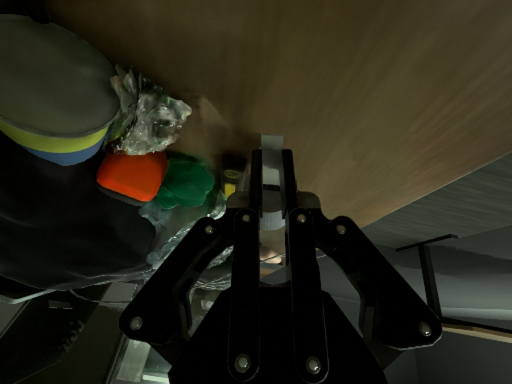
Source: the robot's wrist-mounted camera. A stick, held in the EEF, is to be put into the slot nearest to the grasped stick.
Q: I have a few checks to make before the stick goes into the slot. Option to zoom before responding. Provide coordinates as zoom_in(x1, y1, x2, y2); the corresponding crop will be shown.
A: zoom_in(220, 130, 320, 230)
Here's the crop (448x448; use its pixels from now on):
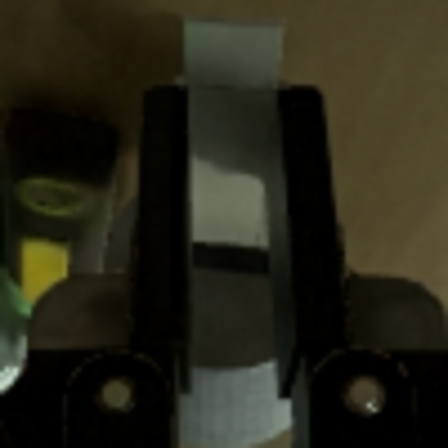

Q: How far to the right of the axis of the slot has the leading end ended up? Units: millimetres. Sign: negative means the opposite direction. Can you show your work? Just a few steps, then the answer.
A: Leading end at (222, 239), slot at (223, 259)
Gap along the axis ≈ 3.7 mm
Pushed straight in, it lands at (222, 250)
Its miss has a component of 1.4 px to the left
Scale that way ≈ 5.82 px/mm
Offset = 1.4 / 5.82 = 0.2 mm
=> -0.2

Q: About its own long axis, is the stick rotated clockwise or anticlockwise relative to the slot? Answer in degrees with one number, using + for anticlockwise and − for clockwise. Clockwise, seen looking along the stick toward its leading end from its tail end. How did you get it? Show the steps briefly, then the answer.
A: Across its leading end, its midline runs from (177, 236) to (268, 242)
Matched to the slot, that would run from (178, 234) to (267, 244)
So it's rolled about 3° anticlockwise
=> 3

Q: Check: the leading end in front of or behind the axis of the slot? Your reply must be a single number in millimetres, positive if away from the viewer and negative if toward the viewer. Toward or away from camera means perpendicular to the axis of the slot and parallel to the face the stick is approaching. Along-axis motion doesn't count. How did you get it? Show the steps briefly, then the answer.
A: Leading end at (222, 239), slot at (223, 259)
Gap along the axis ≈ 3.7 mm
Pushed straight in, it lands at (222, 250)
Its miss has a component of 9.6 px away from the viewer
Scale that way ≈ 5.09 px/mm
Offset = 9.6 / 5.09 = 1.9 mm
=> 1.9

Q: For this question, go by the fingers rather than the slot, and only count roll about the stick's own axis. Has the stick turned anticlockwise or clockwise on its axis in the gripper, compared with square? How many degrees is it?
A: clockwise, 4 deg
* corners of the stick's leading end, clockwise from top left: (178, 231), (268, 236), (267, 247), (177, 242)
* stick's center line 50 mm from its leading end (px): (233, 51)
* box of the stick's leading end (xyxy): [177, 231, 268, 247]
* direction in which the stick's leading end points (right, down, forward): [0.03, 0.44, 0.90]
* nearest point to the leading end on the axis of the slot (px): (224, 249)
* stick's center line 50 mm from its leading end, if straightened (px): (227, 41)
